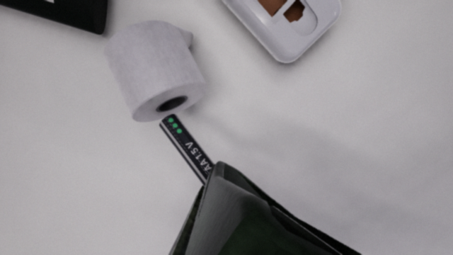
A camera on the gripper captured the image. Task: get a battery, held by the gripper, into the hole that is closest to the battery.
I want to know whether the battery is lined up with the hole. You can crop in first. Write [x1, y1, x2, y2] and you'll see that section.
[80, 80, 210, 210]
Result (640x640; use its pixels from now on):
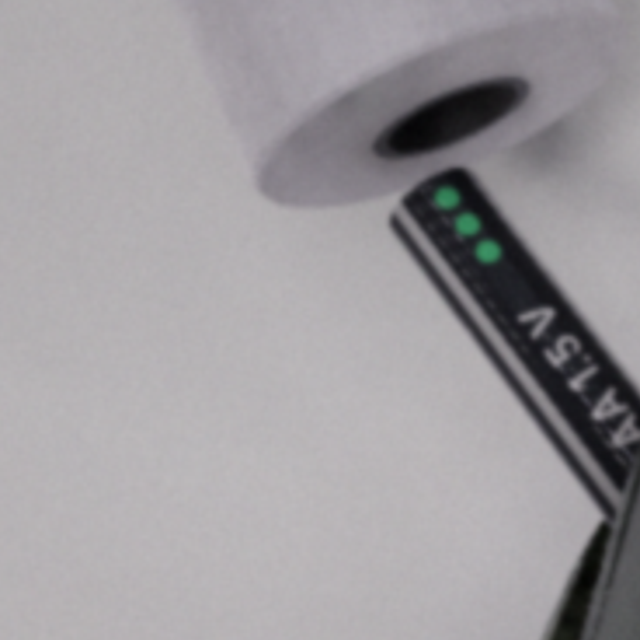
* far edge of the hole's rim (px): (460, 138)
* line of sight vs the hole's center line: 73°
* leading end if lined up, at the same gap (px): (477, 169)

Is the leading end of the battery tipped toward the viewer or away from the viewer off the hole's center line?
away

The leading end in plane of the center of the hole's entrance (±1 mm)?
no
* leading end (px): (429, 197)
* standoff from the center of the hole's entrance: 5.8 mm
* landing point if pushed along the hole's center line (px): (406, 147)
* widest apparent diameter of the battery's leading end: 101 px
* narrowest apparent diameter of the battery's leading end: 40 px
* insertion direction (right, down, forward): [-0.45, -0.89, 0.09]
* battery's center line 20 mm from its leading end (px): (543, 346)
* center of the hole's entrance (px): (453, 119)
